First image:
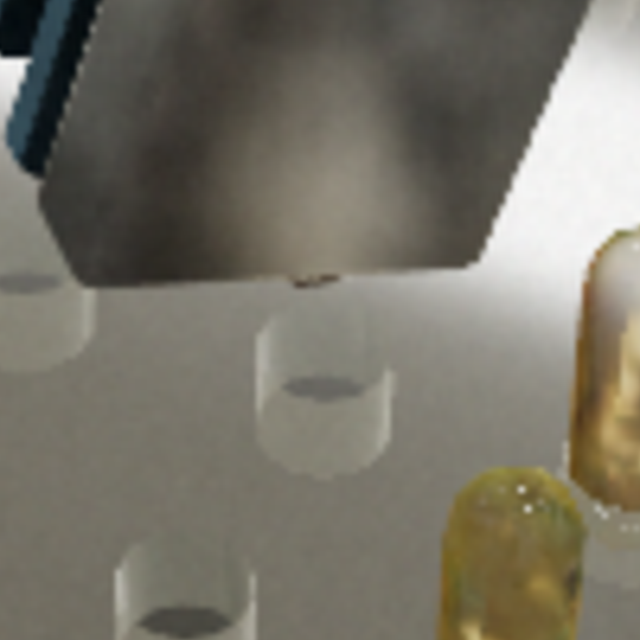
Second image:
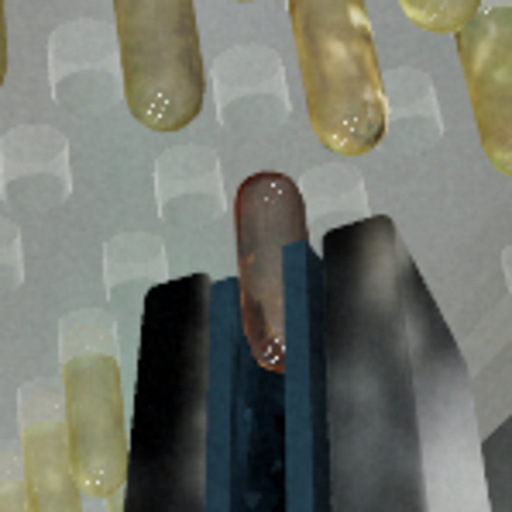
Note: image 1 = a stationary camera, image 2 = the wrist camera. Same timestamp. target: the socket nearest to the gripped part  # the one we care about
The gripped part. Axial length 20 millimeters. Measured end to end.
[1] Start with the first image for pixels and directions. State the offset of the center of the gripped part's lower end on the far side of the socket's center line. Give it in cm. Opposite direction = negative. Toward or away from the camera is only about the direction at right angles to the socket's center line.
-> -0.02
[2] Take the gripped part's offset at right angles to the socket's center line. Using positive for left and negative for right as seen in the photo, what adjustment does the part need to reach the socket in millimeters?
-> -1.5 mm
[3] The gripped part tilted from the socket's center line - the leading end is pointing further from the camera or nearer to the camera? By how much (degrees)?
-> Nearer, 3°
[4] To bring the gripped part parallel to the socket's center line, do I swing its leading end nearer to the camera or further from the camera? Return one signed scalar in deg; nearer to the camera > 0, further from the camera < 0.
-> -3
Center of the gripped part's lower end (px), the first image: (295, 268)
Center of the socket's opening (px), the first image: (325, 349)
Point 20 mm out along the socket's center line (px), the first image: (335, 48)
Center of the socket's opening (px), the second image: (254, 114)
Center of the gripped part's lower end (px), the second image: (266, 178)
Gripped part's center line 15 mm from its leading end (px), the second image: (280, 318)
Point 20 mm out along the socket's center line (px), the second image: (287, 314)
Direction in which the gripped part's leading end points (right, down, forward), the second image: [-0.04, -0.71, 0.70]
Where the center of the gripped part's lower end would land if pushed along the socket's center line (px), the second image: (256, 124)
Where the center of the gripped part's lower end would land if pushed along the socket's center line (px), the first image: (292, 352)
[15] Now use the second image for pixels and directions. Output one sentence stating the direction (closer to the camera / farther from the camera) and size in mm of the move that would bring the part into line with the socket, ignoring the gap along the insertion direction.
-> Move it 1.5 mm closer to the camera.
